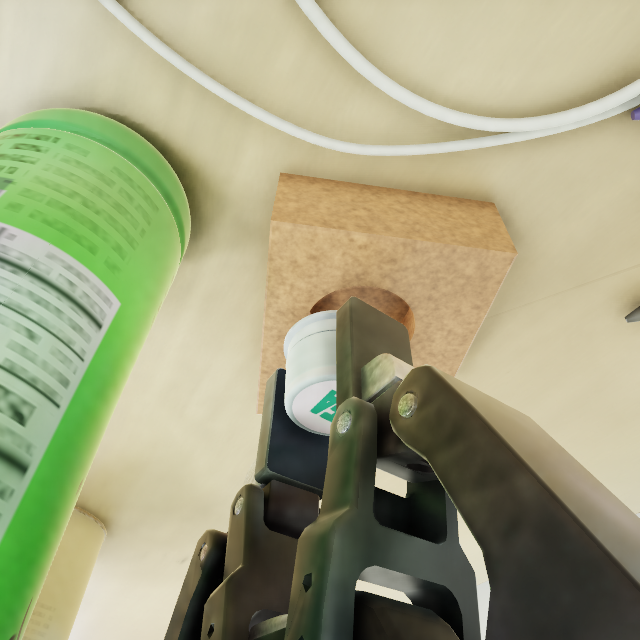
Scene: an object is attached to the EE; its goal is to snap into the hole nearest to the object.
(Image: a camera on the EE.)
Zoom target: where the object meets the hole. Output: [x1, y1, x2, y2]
[230, 110, 550, 430]
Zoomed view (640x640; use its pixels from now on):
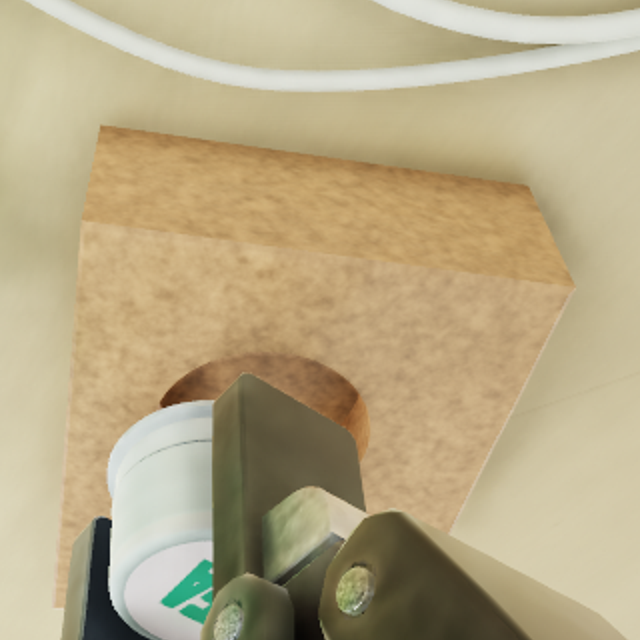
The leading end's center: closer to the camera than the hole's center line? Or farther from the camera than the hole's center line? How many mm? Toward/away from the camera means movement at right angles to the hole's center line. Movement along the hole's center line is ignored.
Closer, 7.0 mm
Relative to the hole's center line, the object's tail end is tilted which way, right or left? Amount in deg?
Right, 1.0°
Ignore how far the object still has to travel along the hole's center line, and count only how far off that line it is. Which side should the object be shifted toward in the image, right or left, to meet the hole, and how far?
Right, 8.3 mm
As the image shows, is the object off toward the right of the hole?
No
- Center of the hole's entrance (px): (260, 436)
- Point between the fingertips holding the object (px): (204, 486)
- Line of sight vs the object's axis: 46.6°
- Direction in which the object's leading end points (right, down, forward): [0.01, -0.69, 0.73]
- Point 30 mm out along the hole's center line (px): (266, 573)
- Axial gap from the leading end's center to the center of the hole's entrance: 16.0 mm
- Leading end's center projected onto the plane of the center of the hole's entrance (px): (211, 408)
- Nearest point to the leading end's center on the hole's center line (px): (263, 504)
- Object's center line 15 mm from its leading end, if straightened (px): (210, 549)
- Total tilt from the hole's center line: 1.1°
